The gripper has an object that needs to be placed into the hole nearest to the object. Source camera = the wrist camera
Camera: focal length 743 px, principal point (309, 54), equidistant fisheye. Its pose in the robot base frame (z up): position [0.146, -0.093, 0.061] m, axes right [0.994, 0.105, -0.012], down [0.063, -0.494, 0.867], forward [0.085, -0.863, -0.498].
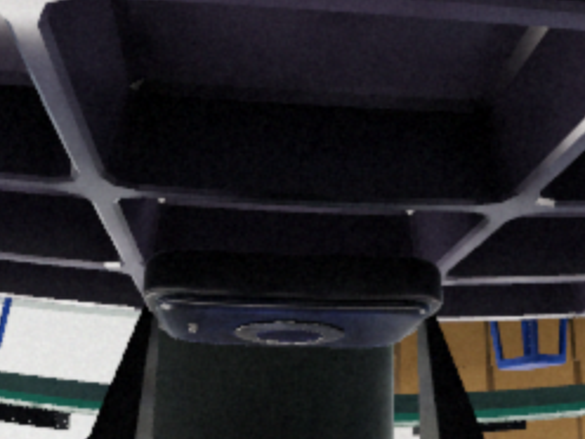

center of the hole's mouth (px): (294, 249)
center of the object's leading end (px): (290, 281)
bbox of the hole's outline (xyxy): [109, 194, 498, 281]
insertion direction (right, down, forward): [0.01, -0.87, 0.50]
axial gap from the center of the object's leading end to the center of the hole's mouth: 9.5 mm
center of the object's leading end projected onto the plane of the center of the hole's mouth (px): (291, 232)

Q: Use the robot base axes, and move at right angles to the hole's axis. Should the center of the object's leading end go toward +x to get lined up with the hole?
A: yes

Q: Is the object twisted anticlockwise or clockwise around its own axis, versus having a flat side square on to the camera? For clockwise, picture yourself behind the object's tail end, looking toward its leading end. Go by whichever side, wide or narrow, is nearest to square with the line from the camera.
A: clockwise

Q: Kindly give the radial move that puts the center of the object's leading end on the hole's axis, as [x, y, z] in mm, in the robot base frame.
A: [1.6, -12.2, 0.0]

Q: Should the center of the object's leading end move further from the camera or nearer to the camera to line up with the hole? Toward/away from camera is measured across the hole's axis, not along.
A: further

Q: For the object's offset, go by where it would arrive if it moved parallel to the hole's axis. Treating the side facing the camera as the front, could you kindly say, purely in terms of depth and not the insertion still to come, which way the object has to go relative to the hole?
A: Toward the back

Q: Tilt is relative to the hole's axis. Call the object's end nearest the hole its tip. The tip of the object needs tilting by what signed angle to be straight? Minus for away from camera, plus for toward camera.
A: +3.5°

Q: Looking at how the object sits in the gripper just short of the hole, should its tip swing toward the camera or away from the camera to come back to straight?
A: Its tip should swing 3.5° toward the camera.

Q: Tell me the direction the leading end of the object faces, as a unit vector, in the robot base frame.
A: [0.00, -0.06, -1.00]

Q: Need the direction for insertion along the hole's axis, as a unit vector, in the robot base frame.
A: [0.00, 0.00, -1.00]

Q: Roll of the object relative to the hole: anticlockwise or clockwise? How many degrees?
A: anticlockwise, 0.7°
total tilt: 3.5°
